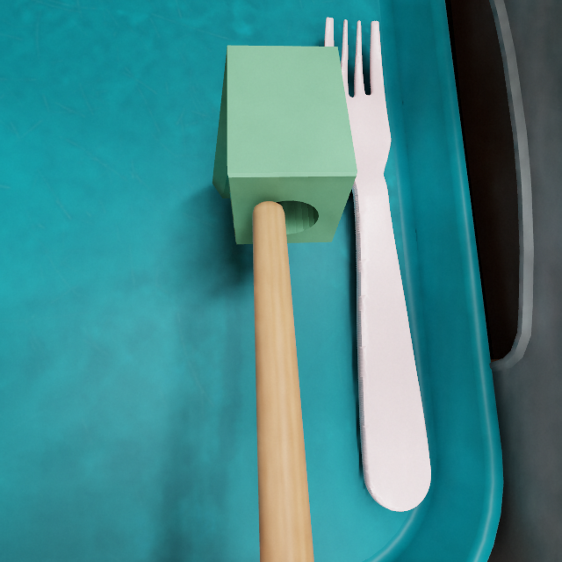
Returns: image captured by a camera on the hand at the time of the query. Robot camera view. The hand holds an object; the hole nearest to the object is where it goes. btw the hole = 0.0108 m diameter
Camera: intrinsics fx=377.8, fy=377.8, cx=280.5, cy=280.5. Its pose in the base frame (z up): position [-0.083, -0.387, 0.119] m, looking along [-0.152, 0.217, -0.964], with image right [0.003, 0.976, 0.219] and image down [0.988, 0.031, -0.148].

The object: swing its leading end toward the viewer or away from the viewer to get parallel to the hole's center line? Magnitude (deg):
1° away

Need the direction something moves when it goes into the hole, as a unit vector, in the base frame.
[-0.97, 0.00, -0.24]

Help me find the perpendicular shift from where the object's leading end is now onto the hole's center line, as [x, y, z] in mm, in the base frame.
[1.1, 4.3, -4.7]

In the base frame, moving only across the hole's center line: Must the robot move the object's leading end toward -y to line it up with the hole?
No

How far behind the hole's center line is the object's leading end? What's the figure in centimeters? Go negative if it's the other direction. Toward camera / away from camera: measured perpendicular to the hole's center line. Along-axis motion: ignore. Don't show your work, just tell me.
-0.57

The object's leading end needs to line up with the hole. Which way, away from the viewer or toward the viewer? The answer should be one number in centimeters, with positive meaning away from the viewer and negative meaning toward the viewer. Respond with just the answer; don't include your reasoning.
0.57

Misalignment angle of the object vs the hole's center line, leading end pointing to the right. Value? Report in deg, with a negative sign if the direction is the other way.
0

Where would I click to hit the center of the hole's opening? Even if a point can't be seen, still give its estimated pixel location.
(287, 218)

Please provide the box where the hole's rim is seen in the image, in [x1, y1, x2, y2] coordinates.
[255, 200, 318, 234]

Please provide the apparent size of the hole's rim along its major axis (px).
64

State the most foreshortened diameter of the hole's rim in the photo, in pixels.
33

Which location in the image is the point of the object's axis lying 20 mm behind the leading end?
(274, 332)

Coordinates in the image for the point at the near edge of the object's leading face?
(267, 198)

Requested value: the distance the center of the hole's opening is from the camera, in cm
6.6 cm

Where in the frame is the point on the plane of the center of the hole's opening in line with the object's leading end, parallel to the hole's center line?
(267, 200)
